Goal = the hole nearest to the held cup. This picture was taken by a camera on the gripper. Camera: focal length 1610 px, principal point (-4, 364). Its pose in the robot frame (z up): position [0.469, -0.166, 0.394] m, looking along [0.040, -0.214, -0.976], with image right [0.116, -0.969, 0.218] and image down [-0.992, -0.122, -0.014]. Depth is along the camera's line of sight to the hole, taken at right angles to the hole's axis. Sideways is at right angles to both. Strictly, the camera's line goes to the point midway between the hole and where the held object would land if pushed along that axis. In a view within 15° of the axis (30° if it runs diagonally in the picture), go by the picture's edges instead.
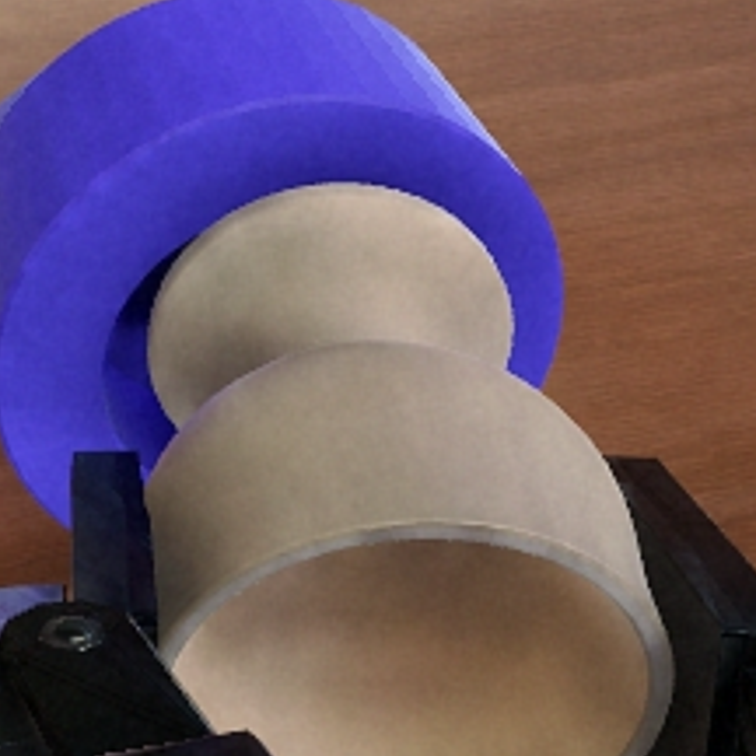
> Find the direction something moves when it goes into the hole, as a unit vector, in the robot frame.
[0.58, 0.00, -0.81]

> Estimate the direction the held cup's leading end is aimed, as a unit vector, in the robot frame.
[0.64, -0.14, -0.76]

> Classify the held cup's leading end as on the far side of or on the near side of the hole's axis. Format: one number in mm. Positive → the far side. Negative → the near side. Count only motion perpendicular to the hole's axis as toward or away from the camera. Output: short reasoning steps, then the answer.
Leading end at (324, 329), hole at (279, 362)
Gap along the axis ≈ 4.3 mm
Pushed straight in, it lands at (314, 309)
Its miss has a component of 33.3 px to the near side
Scale that way ≈ 6.6 px/mm
Offset = 33.3 / 6.6 = 5.0 mm
=> -5.0

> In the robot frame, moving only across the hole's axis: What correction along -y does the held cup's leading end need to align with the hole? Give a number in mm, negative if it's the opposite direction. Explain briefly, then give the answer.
Move right ≈ -6.4 mm, along [0.52, -0.77, 0.37]
Move to the far side ≈ 5.0 mm, along [-0.63, -0.63, -0.45]
y: -6.4 × -0.77 + 5.0 × -0.63 = 1.8 mm
=> -1.8

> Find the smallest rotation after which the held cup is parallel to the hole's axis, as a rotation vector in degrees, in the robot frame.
[6, 5, 5]

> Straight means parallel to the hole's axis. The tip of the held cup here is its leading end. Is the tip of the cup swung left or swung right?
It's swung right.

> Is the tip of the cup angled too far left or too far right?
Too far right

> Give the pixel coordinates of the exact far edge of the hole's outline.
(338, 482)

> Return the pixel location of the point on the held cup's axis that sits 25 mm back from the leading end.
(352, 470)

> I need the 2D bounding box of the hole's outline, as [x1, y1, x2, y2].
[102, 204, 455, 501]

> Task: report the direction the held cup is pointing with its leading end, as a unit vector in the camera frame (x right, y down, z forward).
[0.04, -0.61, 0.79]

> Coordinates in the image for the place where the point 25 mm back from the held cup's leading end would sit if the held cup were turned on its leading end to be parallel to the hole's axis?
(390, 461)

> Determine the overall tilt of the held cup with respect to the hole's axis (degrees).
9
